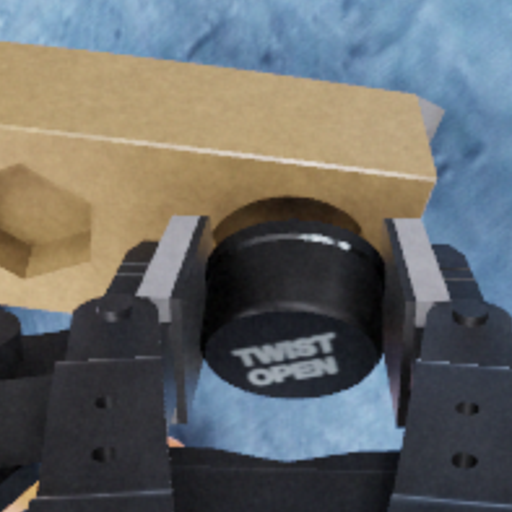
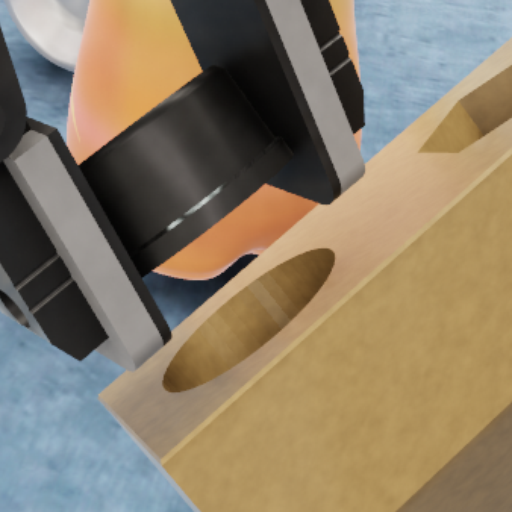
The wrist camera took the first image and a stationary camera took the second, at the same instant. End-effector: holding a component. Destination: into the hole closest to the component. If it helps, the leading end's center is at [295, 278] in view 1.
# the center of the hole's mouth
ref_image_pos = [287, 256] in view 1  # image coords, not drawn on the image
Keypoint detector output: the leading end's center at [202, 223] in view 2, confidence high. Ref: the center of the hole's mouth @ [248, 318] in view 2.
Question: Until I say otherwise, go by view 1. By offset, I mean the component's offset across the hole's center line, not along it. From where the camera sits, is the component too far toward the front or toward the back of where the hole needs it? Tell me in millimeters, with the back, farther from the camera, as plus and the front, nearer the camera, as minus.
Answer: -14 mm
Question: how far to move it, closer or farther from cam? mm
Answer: farther, 14 mm
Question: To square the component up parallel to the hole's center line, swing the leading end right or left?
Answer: Left
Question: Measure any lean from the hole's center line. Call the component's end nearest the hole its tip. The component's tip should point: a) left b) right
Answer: a
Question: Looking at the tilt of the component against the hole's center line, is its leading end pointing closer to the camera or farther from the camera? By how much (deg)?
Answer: Closer, 6°
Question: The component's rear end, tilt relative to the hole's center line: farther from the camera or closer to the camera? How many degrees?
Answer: Farther, 6°
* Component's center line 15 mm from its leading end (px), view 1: [293, 349]
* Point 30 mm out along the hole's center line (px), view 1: [292, 373]
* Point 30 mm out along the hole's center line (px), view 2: [126, 168]
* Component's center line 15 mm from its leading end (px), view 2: [137, 139]
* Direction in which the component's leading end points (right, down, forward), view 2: [0.60, 0.79, 0.10]
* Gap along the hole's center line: 19 mm
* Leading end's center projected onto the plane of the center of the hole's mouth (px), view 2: [281, 322]
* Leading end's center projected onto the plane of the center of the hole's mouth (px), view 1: [292, 207]
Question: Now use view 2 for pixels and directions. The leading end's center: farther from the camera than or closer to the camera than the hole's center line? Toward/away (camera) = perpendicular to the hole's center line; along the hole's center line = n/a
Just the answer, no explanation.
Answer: Closer
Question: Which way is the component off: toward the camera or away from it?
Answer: Toward the camera, 13 mm.
